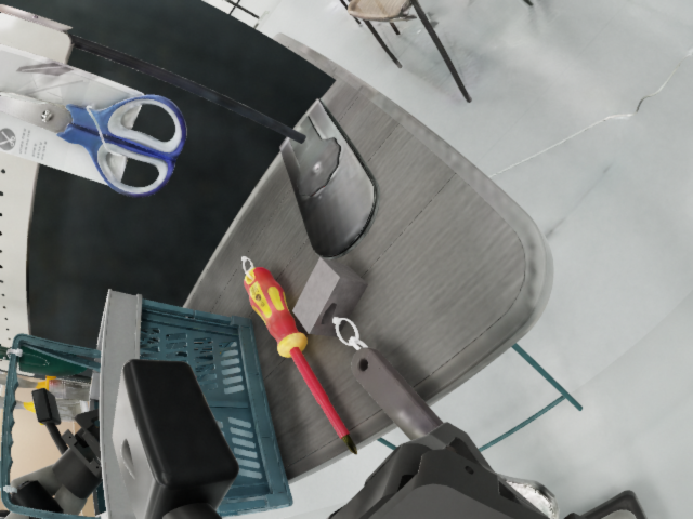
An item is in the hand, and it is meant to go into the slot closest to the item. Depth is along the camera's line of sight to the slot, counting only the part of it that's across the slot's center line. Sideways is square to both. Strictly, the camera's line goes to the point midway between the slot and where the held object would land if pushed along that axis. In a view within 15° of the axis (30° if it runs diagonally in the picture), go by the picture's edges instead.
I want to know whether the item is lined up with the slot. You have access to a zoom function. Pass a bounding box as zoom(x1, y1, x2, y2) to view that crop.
zoom(290, 280, 400, 390)
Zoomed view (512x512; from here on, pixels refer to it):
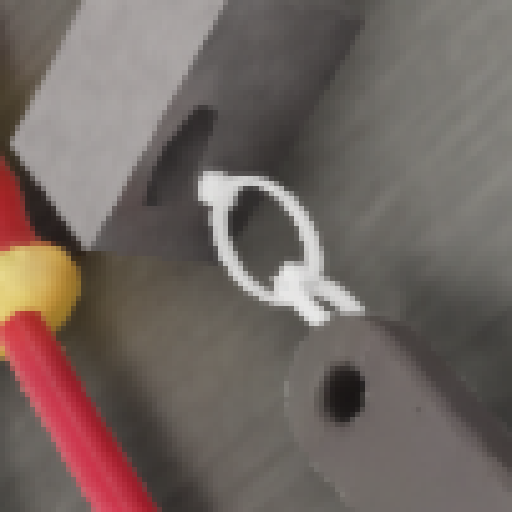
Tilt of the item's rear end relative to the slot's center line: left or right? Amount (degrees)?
Right, 1°
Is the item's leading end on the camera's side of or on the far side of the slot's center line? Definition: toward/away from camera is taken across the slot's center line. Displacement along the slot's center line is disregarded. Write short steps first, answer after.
Leading end at (207, 175), slot at (180, 157)
Gap along the axis ≈ 1.3 mm
Pushed straight in, it lands at (203, 170)
Its miss has a component of 24.8 px away from the camera
Scale that way ≈ 4.47 px/mm
Offset = 24.8 / 4.47 = 5.5 mm
Answer: Far side
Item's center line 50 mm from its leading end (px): (399, 388)
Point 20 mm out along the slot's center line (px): (248, 238)
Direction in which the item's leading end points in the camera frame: [-0.51, -0.44, 0.74]
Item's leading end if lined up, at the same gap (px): (184, 162)
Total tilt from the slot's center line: 1°
